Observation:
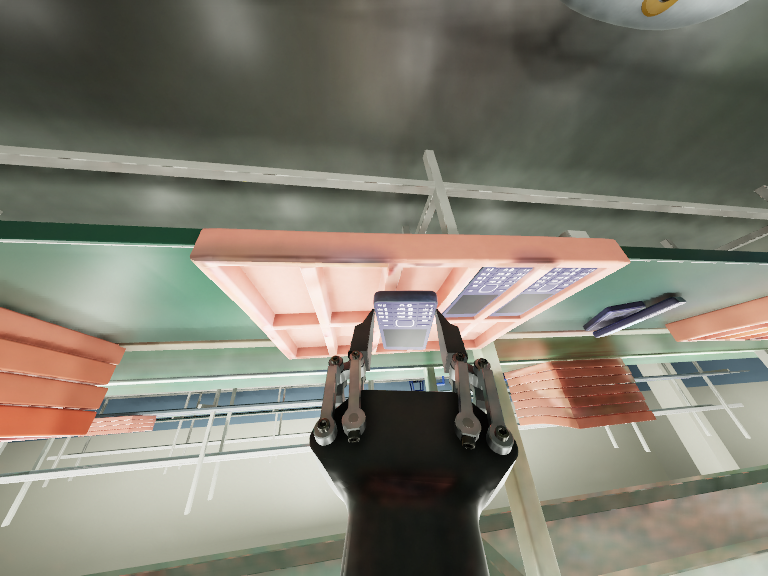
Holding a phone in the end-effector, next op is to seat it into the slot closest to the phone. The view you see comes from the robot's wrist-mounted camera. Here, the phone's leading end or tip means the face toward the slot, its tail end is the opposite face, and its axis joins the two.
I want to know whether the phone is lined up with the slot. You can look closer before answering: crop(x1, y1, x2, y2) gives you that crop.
crop(300, 220, 520, 440)
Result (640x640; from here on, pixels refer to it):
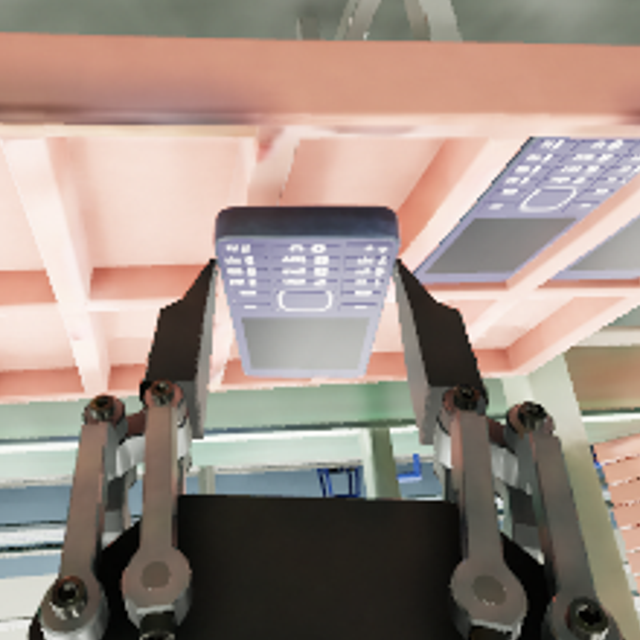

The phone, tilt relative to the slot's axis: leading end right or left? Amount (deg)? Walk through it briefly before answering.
Leading end at x=304, y=291
10 mm back along its center line: x=304, y=315
If it were straight, that would be at x=307, y=316
The difference has a component of 2.5 px left
At about 2.68 px/mm, that's 2.5 / 2.68 = 0.9 mm
Its tail end leans asin(0.9 / 10) = 5° that way, so its leading end points right
=> right, 5°

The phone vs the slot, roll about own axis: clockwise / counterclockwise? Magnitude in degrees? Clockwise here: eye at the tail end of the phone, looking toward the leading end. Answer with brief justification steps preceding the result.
Across its leading end, its midline runs from x=237, y=290 to x=371, y=291
Matched to the slot, that would run from x=238, y=285 to x=369, y=296
So it's rolled about 11° counterclockwise
=> counterclockwise, 11°

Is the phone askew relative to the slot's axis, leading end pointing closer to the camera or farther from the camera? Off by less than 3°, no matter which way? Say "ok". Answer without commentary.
farther
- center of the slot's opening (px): x=342, y=235
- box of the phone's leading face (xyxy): [220, 200, 392, 349]
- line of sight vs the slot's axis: 65°
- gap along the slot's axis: 23.2 mm
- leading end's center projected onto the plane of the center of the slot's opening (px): x=297, y=236
